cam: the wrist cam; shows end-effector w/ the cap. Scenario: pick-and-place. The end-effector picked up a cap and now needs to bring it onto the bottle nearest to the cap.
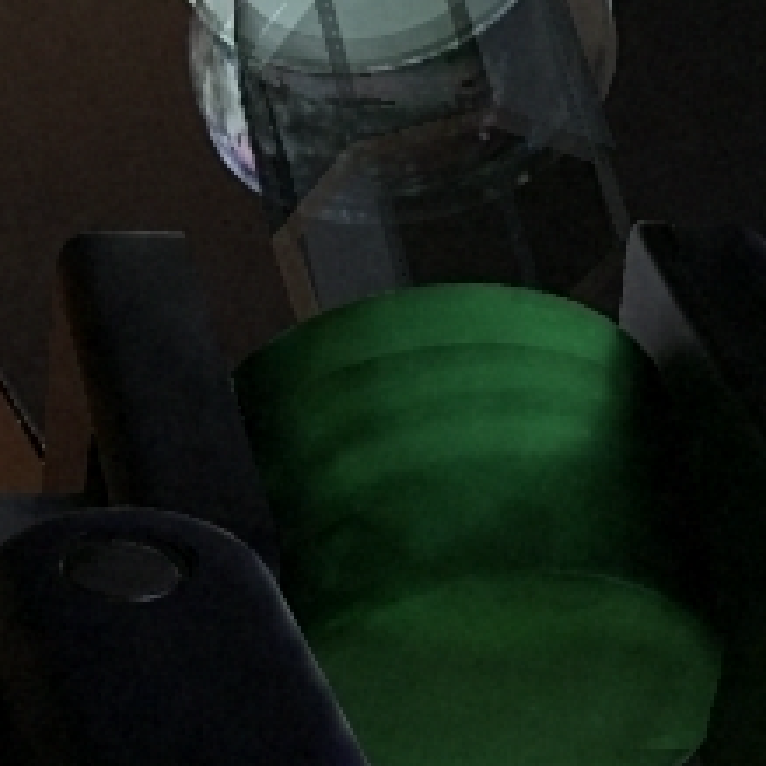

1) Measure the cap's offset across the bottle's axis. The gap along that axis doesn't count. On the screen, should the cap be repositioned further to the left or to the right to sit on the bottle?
It should be repositioned further to the right.

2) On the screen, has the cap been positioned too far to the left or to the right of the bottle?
It has been positioned too far to the left.

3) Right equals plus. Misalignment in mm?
-4 mm

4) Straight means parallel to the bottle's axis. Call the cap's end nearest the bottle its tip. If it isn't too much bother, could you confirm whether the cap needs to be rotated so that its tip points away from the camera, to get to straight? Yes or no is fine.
Yes

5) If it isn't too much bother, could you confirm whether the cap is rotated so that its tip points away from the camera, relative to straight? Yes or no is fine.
No

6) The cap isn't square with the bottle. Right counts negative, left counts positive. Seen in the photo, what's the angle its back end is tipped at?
3°

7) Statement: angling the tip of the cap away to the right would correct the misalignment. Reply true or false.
false

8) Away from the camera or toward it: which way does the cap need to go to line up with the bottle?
away
